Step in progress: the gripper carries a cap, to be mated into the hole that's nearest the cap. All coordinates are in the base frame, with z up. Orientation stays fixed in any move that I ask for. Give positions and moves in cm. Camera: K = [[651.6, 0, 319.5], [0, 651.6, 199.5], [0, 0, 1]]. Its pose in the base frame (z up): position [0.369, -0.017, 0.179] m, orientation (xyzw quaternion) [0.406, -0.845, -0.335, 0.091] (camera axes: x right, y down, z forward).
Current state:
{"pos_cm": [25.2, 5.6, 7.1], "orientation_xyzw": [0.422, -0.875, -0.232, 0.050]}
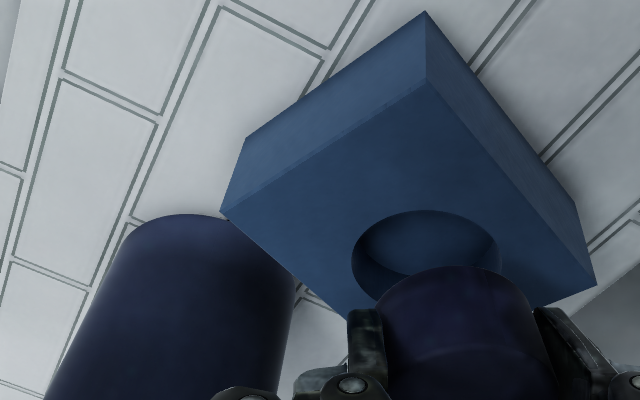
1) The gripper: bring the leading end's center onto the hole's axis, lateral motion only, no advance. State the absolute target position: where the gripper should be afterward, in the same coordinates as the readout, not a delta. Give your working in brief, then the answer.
Now at [25.2, 5.6, 7.1]
Move by [0.3, 0.5, 0.0]
x: 25.2 + 0.3 = 25.5
y: 5.6 + 0.5 = 6.1
z: 7.1 + 0.0 = 7.1
Final answer: [25.5, 6.1, 7.1]
